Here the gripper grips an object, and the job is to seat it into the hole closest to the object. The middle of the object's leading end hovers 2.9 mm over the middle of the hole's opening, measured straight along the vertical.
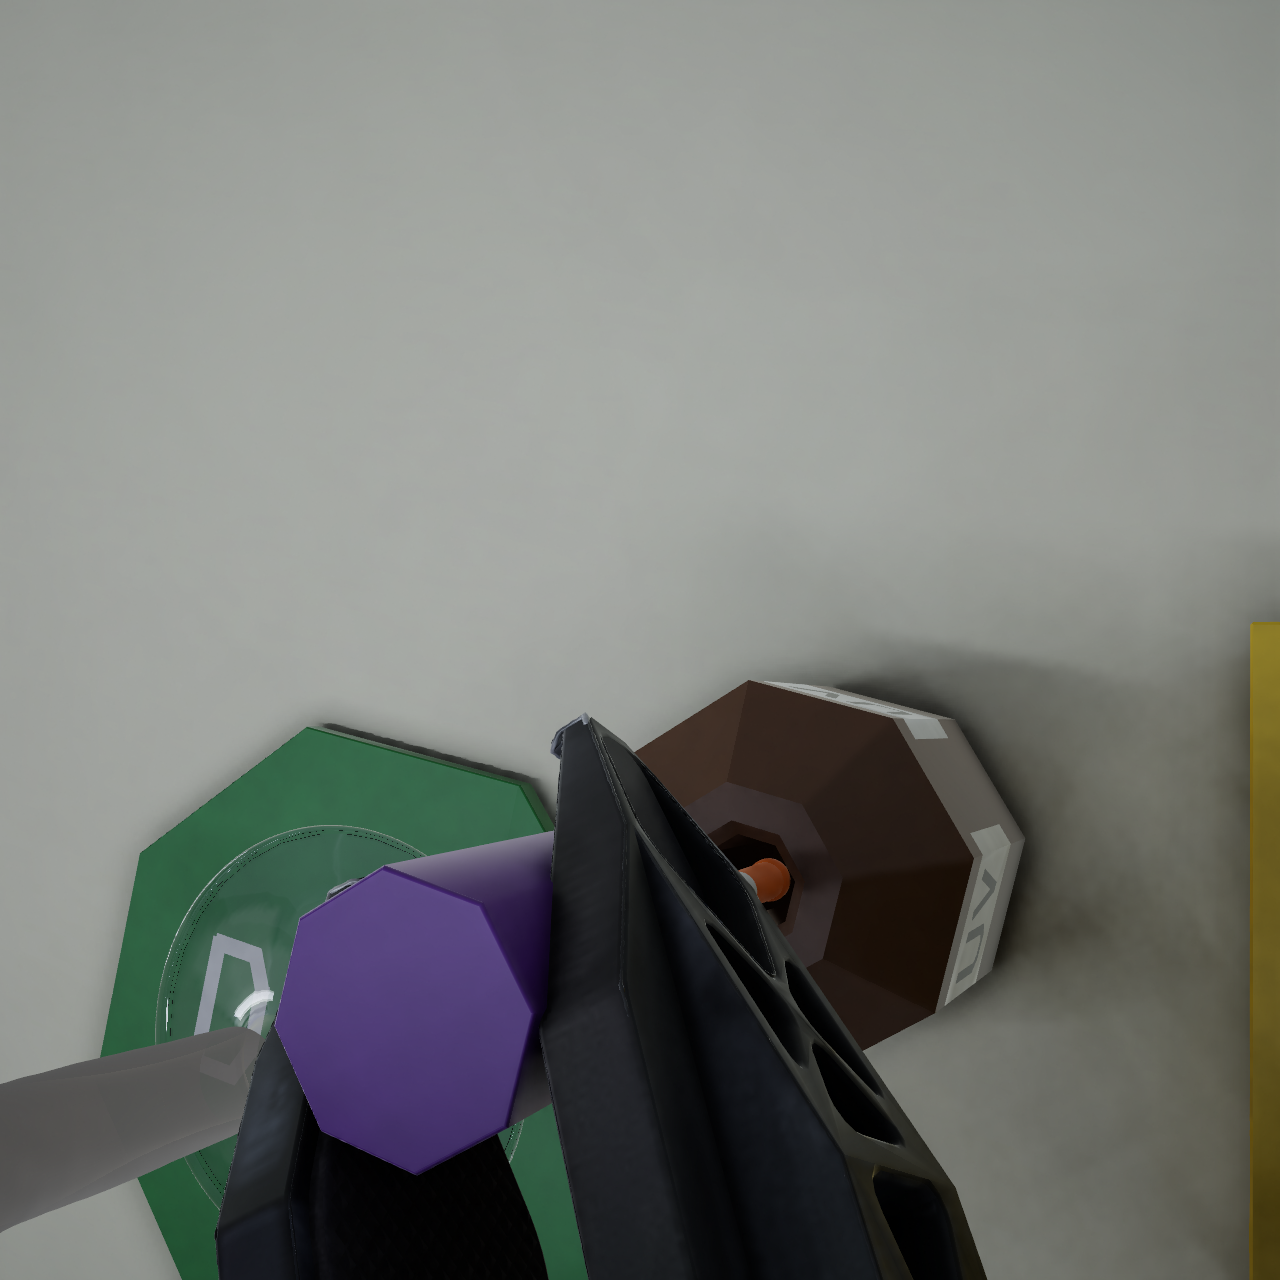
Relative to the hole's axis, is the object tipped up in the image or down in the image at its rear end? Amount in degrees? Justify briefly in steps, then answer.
Leading end at (775, 877)
50 mm back along its center line: (576, 952)
If it were straight, that would be at (572, 934)
The difference has a component of 18.9 px down in the image
At about 12.91 px/mm, that's 18.9 / 12.91 = 1.5 mm
Its rear end leans asin(1.5 / 50) = 2° that way, so its leading end points up in the image
=> down, 2°

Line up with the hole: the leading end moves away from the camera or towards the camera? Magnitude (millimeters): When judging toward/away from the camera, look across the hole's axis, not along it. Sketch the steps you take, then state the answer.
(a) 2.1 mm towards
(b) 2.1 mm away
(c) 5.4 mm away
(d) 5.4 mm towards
Leading end at (775, 877), hole at (740, 888)
Gap along the axis ≈ 2.9 mm
Pushed straight in, it lands at (784, 874)
Its miss has a component of 45.6 px towards the camera
Scale that way ≈ 8.49 px/mm
Offset = 45.6 / 8.49 = 5.4 mm
=> c
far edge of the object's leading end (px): (757, 882)
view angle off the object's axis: 20°
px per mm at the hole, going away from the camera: 8.4
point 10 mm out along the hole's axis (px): (708, 897)
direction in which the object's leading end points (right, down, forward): [0.39, 0.02, 0.92]
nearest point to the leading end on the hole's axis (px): (731, 890)
